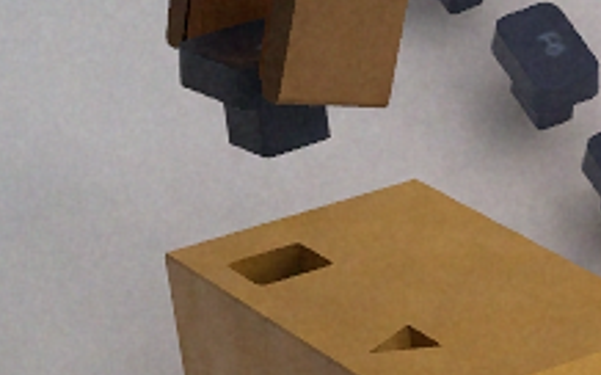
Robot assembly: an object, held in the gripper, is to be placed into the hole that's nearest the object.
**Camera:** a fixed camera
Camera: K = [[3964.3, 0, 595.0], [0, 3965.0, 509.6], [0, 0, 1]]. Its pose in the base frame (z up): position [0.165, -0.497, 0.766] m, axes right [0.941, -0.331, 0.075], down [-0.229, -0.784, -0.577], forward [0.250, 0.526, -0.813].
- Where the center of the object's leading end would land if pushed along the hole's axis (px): (301, 285)
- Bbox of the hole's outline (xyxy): [223, 242, 335, 287]
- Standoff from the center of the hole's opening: 17.3 mm

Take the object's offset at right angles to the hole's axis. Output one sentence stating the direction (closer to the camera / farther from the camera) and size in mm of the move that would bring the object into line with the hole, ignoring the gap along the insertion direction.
Move it 7.6 mm farther from the camera.

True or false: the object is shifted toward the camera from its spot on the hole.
True
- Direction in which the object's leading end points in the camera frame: [0.10, 0.90, 0.42]

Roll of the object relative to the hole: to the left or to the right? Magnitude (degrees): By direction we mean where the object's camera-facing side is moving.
Right, 6 degrees

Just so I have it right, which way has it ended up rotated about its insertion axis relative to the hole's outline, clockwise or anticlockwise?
Anticlockwise

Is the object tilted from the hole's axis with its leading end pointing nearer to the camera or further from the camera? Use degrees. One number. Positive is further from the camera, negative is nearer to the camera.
0

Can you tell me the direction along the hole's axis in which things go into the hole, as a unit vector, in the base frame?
[0.00, -0.52, -0.85]

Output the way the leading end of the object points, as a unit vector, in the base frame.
[0.00, -0.52, -0.85]
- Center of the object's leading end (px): (279, 139)
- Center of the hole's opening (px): (279, 264)

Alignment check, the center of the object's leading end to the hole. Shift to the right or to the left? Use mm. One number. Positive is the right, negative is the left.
-2.1

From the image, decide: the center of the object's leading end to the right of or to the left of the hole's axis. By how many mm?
Right, 2.1 mm
